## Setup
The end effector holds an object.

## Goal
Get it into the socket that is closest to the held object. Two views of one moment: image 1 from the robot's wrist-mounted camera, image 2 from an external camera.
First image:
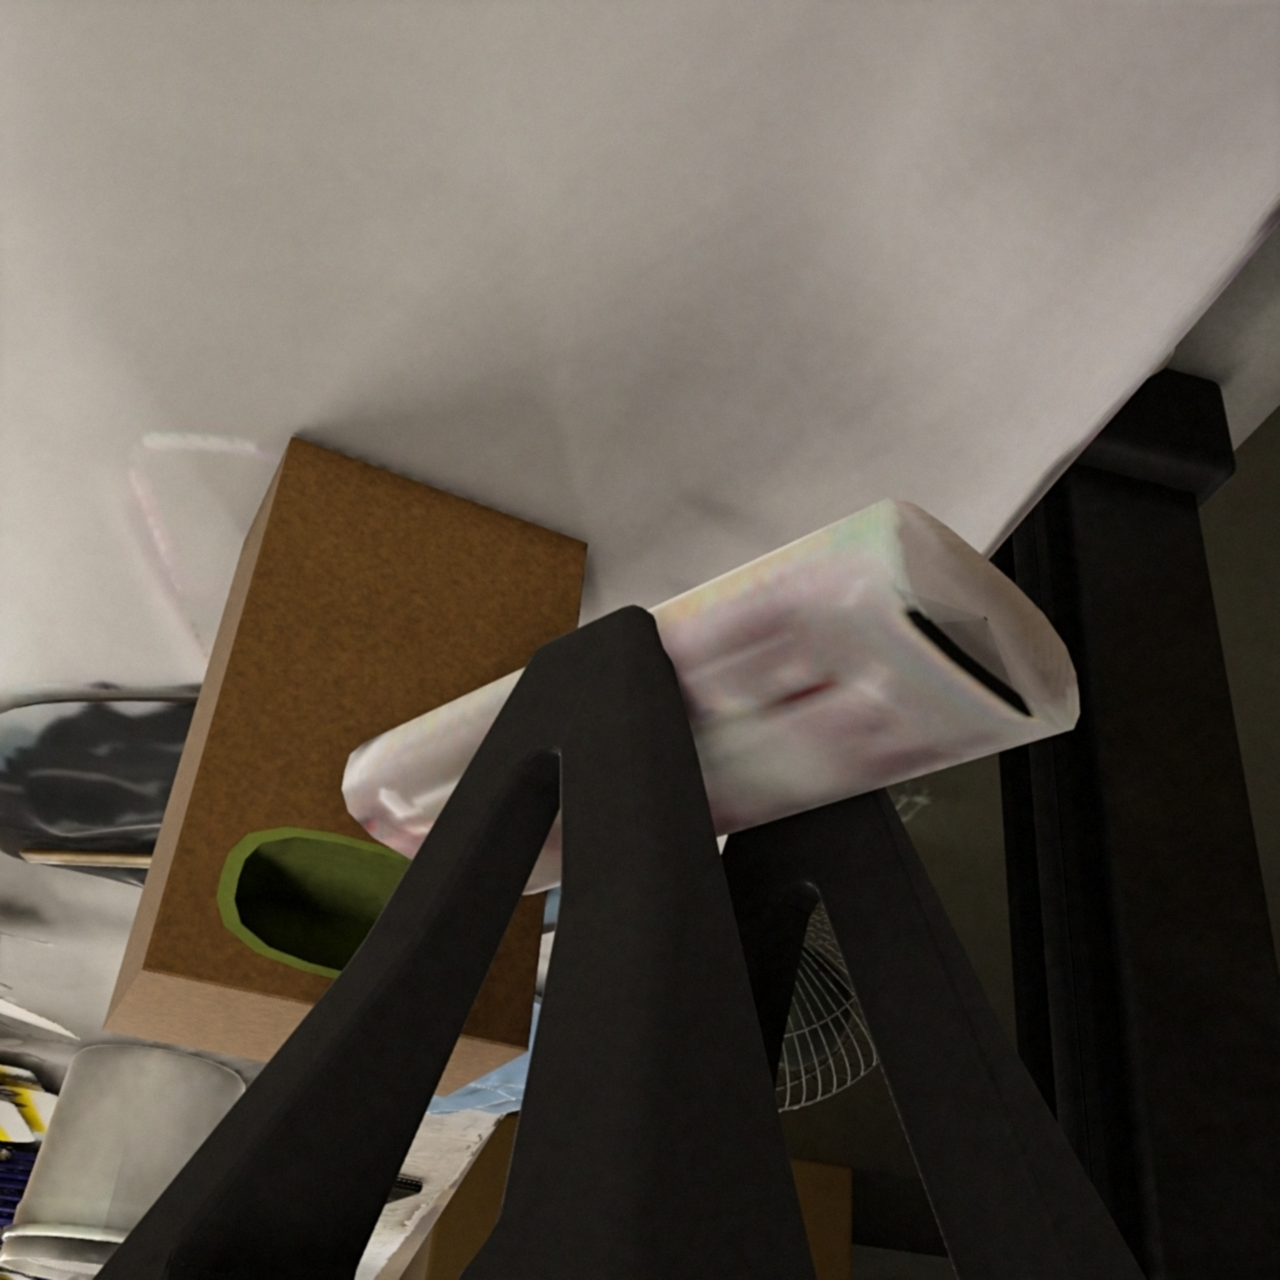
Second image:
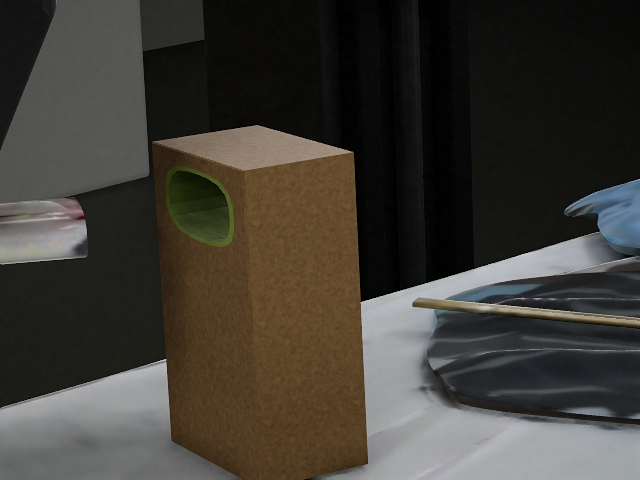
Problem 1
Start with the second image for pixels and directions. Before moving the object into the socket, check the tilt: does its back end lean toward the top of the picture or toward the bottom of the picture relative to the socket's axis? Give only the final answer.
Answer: Up

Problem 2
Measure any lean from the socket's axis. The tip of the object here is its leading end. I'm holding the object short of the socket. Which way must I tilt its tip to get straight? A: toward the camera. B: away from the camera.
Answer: B

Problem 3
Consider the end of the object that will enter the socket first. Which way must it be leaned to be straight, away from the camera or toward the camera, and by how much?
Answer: Away from the camera, 17.6°

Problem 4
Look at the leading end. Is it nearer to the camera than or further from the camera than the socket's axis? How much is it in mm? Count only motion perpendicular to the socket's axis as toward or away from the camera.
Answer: 0 mm

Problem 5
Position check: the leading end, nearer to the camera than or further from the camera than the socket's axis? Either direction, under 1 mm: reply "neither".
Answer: neither
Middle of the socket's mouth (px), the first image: [363, 911]
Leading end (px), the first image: [451, 820]
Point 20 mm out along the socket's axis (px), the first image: [409, 865]
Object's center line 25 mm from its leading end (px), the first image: [596, 765]
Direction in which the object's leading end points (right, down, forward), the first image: [-0.71, 0.32, 0.63]
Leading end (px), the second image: [80, 226]
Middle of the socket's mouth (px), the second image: [198, 206]
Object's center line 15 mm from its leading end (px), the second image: [24, 231]
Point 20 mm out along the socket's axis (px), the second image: [134, 217]
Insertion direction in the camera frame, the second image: [0.86, -0.16, 0.49]
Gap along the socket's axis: 36 mm
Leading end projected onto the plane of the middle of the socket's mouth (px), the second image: [199, 206]
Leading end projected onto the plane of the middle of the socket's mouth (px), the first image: [360, 911]

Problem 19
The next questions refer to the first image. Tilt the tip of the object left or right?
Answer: Right

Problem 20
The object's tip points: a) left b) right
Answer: a
